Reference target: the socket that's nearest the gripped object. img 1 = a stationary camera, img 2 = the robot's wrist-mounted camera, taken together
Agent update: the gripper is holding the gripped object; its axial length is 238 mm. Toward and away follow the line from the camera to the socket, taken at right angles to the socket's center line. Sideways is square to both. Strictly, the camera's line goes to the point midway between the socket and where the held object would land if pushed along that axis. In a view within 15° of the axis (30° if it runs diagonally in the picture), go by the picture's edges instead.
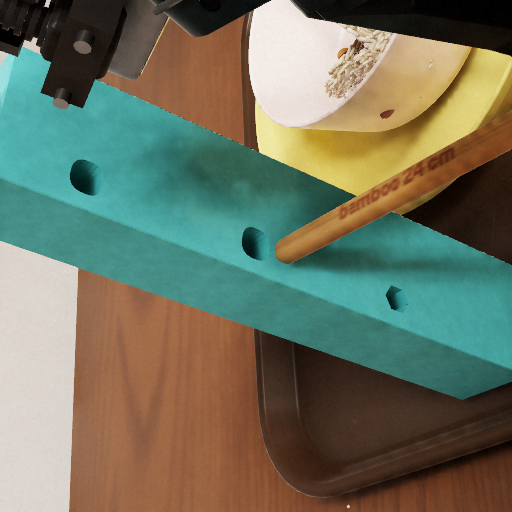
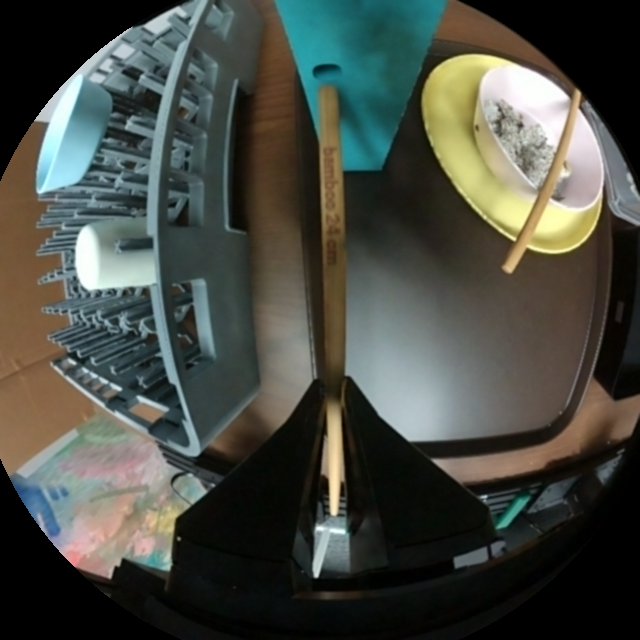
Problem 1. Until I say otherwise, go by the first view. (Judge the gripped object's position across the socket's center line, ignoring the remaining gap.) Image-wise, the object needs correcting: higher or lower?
Higher

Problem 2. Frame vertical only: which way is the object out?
Toward the bottom

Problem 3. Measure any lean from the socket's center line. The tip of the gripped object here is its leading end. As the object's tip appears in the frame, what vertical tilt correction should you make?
Tip tilted down

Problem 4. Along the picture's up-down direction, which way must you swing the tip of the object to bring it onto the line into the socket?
Downward

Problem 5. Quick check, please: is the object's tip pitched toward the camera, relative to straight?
Yes

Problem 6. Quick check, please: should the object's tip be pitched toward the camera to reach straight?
No

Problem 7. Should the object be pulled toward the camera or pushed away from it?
pulled

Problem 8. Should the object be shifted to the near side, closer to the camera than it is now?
Yes
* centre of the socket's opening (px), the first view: (255, 243)
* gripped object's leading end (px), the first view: (282, 253)
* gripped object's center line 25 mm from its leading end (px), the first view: (338, 222)
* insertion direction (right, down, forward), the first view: [-0.56, 0.37, 0.74]
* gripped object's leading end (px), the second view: (327, 88)
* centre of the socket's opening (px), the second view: (327, 72)
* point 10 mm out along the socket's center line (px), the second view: (328, 90)
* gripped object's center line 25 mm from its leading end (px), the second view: (330, 140)
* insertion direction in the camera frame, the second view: [-0.05, -0.97, -0.25]
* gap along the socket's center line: 1.4 mm
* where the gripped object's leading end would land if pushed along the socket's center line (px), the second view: (327, 85)
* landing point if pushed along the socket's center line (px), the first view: (279, 255)
